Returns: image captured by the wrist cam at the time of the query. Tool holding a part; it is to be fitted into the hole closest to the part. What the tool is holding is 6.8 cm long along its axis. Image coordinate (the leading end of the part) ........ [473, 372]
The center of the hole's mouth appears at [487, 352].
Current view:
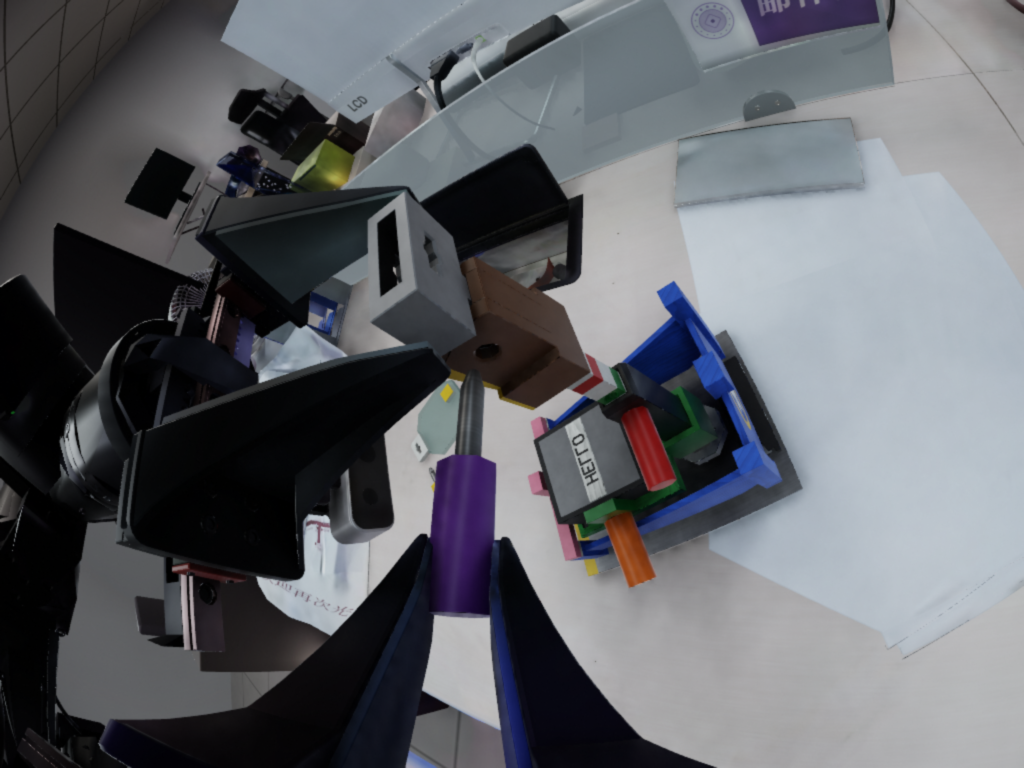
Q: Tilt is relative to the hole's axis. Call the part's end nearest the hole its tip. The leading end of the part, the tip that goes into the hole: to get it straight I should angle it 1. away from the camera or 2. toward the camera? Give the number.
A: 2
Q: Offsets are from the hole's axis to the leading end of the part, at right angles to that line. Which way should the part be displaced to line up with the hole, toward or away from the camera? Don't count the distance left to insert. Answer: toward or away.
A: away
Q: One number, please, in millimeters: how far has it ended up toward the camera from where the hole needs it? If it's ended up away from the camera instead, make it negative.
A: +2.8 mm
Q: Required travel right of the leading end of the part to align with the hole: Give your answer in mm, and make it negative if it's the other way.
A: 5.4
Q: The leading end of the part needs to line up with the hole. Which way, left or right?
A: right
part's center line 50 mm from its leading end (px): [462, 541]
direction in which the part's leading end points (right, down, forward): [0.01, -0.82, 0.57]
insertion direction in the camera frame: [-0.24, -0.82, 0.52]
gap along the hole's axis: 7.6 mm
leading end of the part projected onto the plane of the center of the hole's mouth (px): [469, 351]
